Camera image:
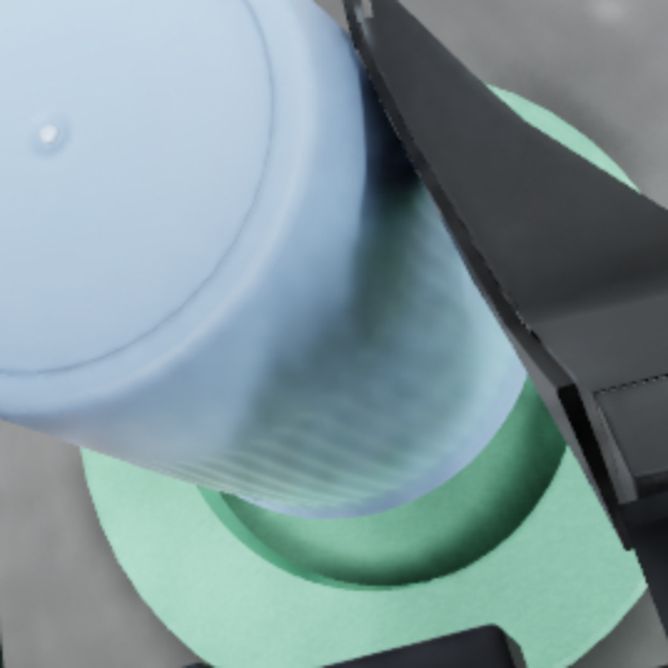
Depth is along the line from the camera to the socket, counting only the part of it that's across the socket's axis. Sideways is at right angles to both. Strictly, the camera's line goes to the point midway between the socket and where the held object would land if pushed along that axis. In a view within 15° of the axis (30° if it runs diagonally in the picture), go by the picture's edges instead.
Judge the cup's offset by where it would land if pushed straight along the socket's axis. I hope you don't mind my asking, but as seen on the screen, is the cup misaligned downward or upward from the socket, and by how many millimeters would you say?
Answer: Upward, 8.7 mm
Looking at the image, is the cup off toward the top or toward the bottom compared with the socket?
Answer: It's off toward the top of the image.
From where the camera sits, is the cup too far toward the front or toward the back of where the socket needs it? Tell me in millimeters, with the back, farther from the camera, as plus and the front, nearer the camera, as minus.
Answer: +9.8 mm
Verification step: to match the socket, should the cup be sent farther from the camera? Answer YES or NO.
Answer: NO
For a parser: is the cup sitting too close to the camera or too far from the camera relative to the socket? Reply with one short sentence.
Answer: It is too far from the camera.
